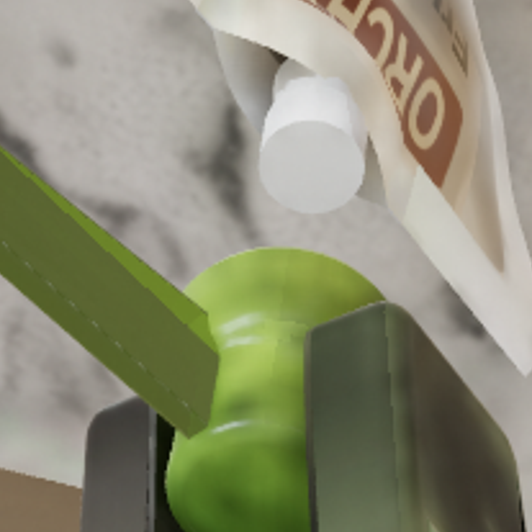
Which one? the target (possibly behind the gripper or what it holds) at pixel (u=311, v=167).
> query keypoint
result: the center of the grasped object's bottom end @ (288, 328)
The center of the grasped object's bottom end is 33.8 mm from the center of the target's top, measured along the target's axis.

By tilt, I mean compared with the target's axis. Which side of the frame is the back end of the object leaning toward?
Left

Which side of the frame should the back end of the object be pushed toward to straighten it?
Right

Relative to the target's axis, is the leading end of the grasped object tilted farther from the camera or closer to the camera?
closer

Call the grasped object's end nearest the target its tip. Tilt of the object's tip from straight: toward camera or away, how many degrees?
Toward, 3°

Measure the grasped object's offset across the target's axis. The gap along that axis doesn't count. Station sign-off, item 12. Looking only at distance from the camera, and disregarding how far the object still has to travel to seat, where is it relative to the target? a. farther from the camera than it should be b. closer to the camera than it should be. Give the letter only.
b

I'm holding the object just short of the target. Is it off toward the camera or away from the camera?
It's off toward the camera.

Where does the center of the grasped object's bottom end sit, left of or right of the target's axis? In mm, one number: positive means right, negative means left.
-1

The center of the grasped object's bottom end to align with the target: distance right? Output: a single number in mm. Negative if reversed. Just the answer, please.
1
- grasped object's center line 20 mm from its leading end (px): (263, 497)
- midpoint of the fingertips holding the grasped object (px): (309, 425)
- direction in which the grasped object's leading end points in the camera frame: [0.02, -0.54, 0.84]
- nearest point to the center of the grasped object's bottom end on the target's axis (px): (291, 370)
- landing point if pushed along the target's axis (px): (309, 129)
